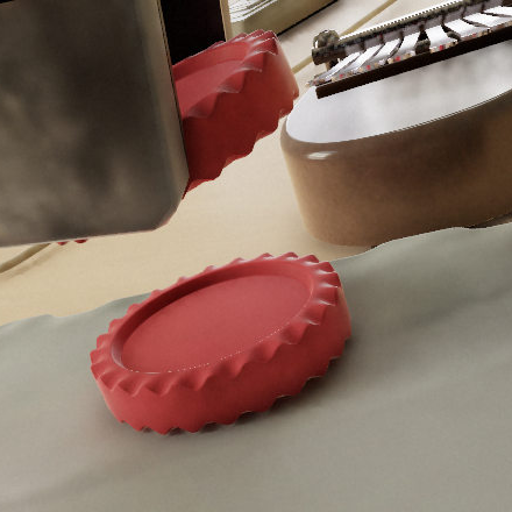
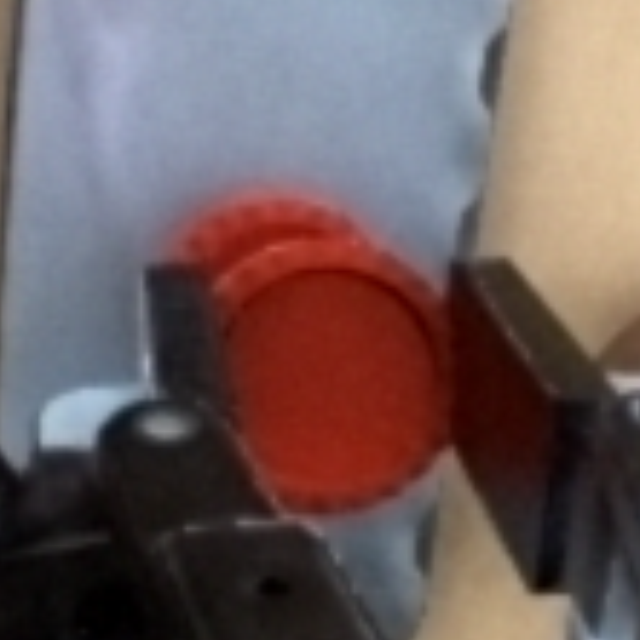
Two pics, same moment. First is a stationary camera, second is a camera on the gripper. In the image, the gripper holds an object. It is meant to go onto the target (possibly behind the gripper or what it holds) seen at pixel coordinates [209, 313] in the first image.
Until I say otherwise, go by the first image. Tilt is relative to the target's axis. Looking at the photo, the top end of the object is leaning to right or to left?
left

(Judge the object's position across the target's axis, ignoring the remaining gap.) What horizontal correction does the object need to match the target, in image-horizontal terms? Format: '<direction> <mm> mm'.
left 1.6 mm

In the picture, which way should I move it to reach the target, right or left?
left

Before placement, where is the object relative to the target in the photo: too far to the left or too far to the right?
It's too far to the right.
